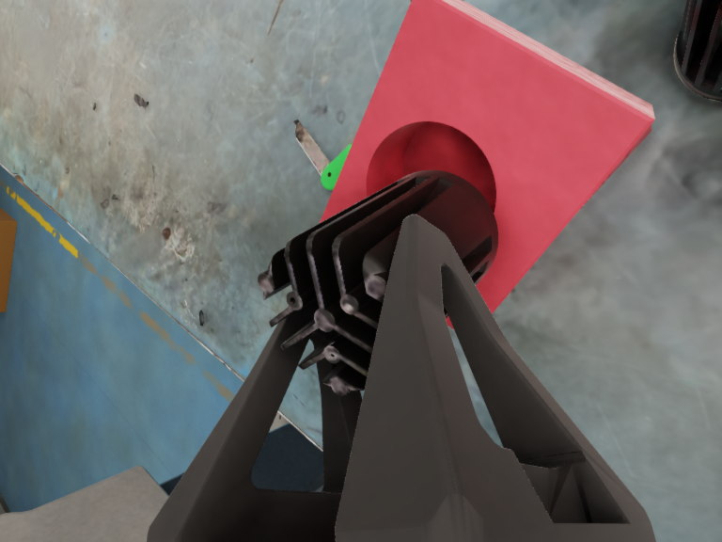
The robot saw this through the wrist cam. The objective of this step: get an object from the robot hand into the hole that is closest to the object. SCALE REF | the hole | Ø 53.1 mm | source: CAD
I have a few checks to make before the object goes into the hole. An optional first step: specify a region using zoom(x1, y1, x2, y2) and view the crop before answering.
zoom(260, 50, 590, 380)
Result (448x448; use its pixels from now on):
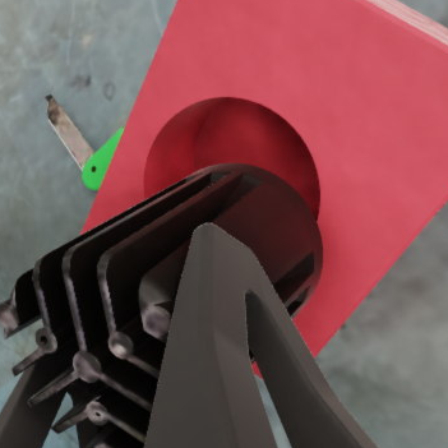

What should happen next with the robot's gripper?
Shift the object 5.7 mm left and 14.2 mm up in the image. Then push it straight in.

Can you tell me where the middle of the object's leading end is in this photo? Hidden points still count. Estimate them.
(235, 250)

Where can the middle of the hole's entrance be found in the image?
(225, 195)

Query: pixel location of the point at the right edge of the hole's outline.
(319, 209)

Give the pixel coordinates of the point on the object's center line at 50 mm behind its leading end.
(151, 316)

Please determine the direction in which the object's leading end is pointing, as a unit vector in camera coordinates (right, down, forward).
[0.50, -0.35, 0.79]

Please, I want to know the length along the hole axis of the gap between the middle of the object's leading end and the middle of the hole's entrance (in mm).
4.2 mm

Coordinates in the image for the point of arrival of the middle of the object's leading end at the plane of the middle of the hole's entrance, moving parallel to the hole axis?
(240, 245)
